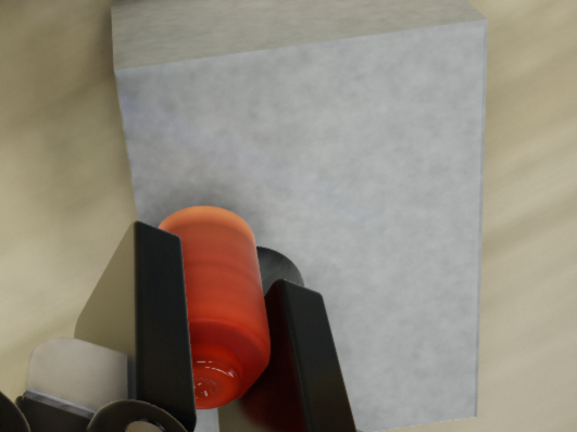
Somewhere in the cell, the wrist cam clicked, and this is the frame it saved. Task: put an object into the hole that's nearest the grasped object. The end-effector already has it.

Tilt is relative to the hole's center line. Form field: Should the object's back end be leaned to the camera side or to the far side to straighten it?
The back end should be leaned 12.1° to the camera side.

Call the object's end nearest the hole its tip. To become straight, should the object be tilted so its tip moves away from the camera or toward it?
It should be tilted so its tip moves away from the camera.

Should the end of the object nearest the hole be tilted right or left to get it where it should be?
left

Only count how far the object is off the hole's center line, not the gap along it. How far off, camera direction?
13.1 mm too close to the camera.

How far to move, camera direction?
13.1 mm away from the camera.

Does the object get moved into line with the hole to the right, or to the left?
right

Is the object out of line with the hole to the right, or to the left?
left

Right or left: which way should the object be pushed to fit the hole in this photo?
It should be pushed to the right.
